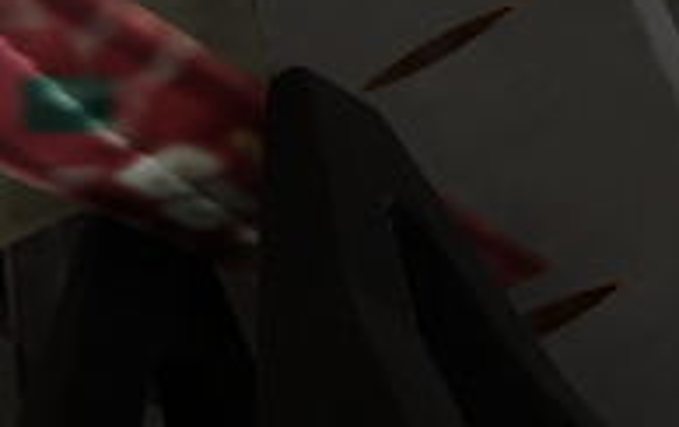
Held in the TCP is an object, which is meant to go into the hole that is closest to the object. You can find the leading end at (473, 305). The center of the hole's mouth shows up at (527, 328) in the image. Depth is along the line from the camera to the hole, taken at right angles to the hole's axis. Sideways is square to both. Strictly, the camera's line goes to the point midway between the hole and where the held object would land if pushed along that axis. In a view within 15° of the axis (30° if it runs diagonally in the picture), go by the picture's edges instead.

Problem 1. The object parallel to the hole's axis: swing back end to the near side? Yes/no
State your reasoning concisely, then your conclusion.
Leading end at (473, 305)
50 mm back along its center line: (200, 163)
If it were straight, that would be at (235, 175)
The difference has a component of 38.2 px to the far side
At about 7.81 px/mm, that's 38.2 / 7.81 = 4.9 mm
Its back end leans asin(4.9 / 50) = 6° that way, so its leading end points to the near side
Answer: Yes
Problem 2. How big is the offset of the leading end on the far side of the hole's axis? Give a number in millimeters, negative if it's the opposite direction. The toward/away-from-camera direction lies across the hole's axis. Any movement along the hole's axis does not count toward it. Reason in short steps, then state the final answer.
Leading end at (473, 305), hole at (527, 328)
Gap along the axis ≈ 10.1 mm
Pushed straight in, it lands at (508, 324)
Its miss has a component of 18.2 px to the far side
Scale that way ≈ 7.03 px/mm
Offset = 18.2 / 7.03 = 2.6 mm
Answer: 2.6
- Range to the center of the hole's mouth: 17.9 cm
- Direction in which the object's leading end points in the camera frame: [0.58, 0.38, 0.72]
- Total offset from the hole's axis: 2.7 mm
